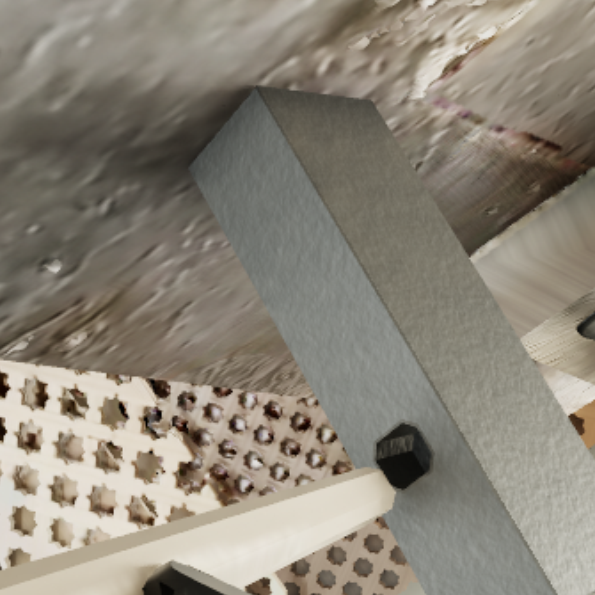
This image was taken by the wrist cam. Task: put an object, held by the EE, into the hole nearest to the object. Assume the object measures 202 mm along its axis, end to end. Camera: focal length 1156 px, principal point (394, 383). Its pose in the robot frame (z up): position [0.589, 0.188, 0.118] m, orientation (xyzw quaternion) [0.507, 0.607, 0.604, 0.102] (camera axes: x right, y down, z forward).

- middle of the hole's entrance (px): (402, 456)
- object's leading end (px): (364, 497)
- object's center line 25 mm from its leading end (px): (326, 511)
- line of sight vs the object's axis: 14 degrees
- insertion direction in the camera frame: [0.60, -0.11, 0.79]
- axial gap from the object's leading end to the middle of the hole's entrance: 14.0 mm
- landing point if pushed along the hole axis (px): (411, 482)

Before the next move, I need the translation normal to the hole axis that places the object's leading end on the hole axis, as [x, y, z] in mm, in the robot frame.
[-1.1, 0.3, -4.9]

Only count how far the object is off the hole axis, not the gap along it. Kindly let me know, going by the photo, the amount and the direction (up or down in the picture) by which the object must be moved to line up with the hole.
Up, 5.0 mm

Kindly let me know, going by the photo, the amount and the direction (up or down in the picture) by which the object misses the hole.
Down, 5.0 mm

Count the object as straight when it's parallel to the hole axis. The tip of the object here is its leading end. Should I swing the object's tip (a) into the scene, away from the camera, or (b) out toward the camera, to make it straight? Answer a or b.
b

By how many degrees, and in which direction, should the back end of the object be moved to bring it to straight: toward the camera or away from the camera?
26°, away from the camera

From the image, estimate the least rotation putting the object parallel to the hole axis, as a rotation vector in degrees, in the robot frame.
[8, -2, 25]

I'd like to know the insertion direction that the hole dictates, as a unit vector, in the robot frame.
[0.24, 0.97, 0.00]

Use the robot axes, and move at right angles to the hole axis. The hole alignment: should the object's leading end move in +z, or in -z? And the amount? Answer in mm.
4.9 mm -z
